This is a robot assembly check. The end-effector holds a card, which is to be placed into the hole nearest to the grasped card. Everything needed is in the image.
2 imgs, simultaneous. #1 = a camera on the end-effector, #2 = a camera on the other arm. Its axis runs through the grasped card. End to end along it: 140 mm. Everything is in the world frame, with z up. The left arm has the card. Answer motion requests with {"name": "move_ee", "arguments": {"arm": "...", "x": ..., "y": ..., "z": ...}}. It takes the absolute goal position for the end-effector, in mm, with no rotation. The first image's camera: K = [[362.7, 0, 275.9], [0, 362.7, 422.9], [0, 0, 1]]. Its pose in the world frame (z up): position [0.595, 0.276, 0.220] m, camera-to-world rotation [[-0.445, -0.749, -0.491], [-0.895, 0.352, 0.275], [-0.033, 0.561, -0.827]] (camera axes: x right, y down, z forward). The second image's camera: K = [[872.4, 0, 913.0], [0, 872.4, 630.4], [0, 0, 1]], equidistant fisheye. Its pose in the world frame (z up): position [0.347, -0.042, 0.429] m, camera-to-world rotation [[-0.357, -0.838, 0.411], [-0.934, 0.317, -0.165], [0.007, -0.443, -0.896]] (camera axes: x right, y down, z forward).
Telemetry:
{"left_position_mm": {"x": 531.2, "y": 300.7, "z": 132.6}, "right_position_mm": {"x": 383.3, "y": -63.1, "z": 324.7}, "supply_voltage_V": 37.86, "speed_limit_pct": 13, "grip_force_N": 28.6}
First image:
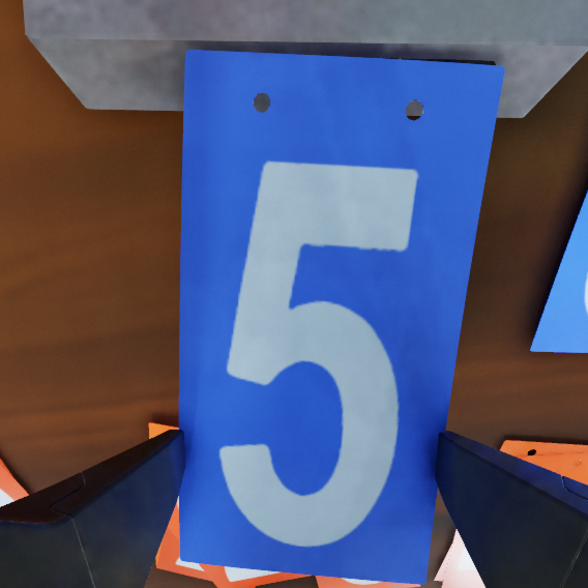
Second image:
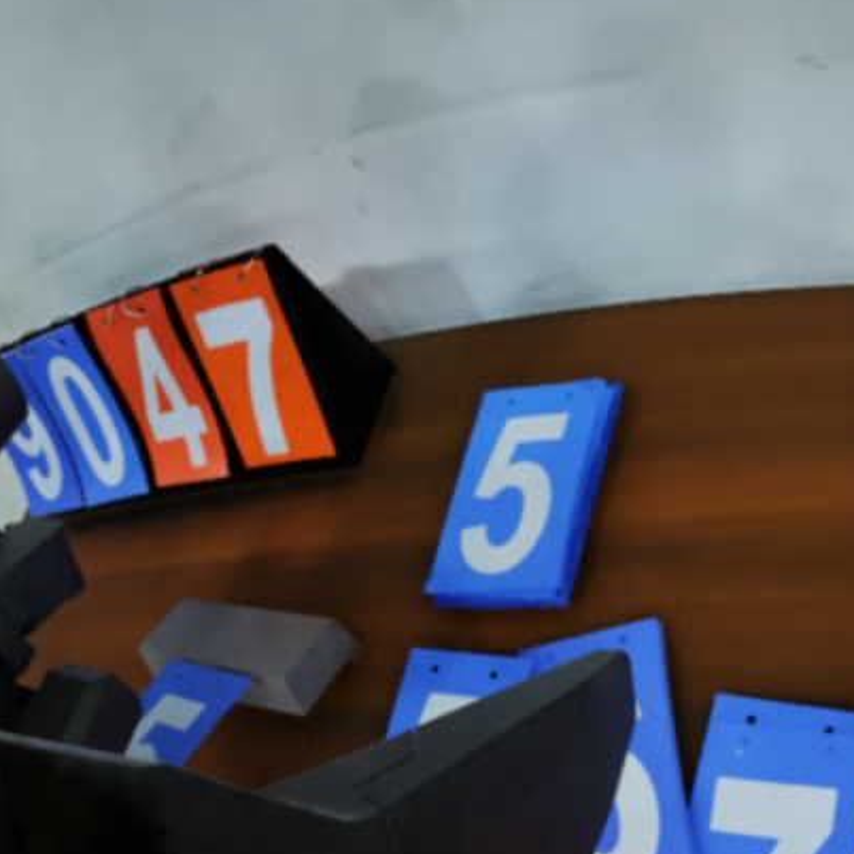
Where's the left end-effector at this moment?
{"x": 531.2, "y": 300.7, "z": 132.6}
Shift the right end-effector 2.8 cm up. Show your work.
Now at {"x": 383.3, "y": -63.1, "z": 324.7}
Move by {"x": 0.0, "y": 0.0, "z": 28.0}
x: 383.3 + 0.0 = 383.3
y: -63.1 + 0.0 = -63.1
z: 324.7 + 28.0 = 352.7
Answer: {"name": "move_ee", "arguments": {"arm": "right", "x": 383.3, "y": -63.1, "z": 352.7}}
